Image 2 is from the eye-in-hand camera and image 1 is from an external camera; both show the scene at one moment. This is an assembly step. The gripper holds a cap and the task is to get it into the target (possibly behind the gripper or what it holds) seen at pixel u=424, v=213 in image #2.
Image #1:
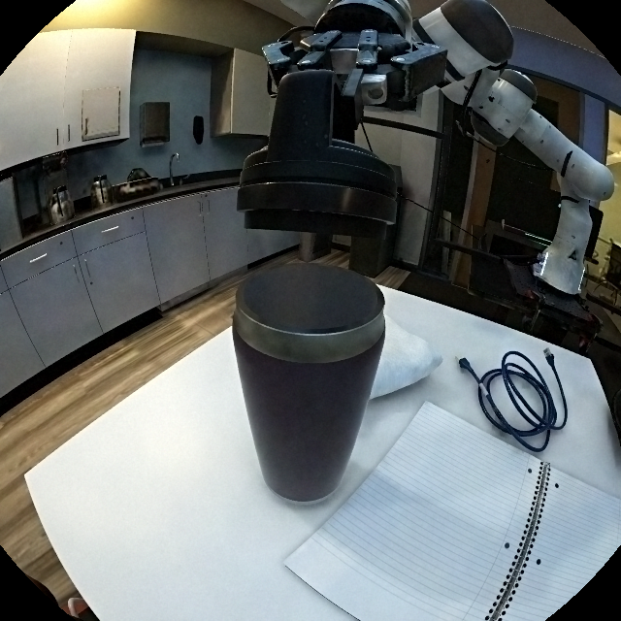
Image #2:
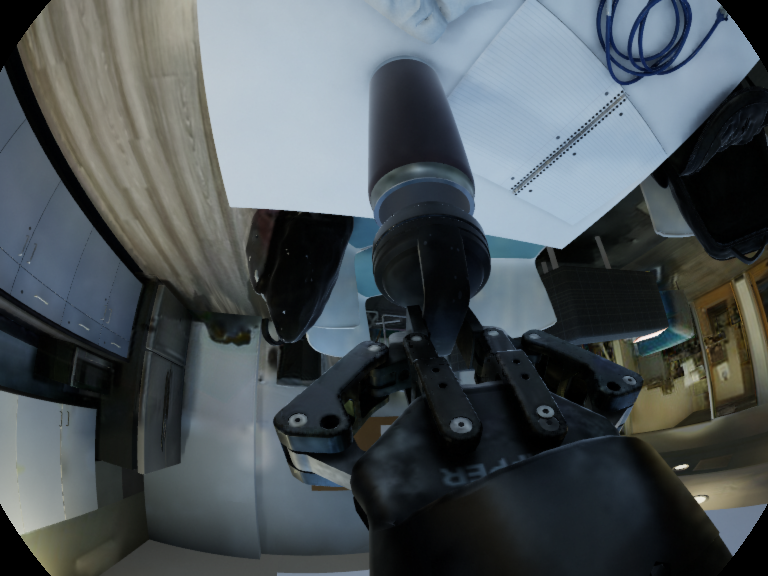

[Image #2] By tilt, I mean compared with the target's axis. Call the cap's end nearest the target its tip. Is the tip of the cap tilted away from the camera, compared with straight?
Yes

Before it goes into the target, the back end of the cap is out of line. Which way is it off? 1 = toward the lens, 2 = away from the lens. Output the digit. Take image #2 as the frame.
1

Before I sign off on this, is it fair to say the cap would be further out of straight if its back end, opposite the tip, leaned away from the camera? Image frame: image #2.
No

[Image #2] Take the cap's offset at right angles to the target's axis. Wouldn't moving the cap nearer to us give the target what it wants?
No

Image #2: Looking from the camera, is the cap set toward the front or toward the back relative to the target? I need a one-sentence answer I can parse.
It is set toward the front.
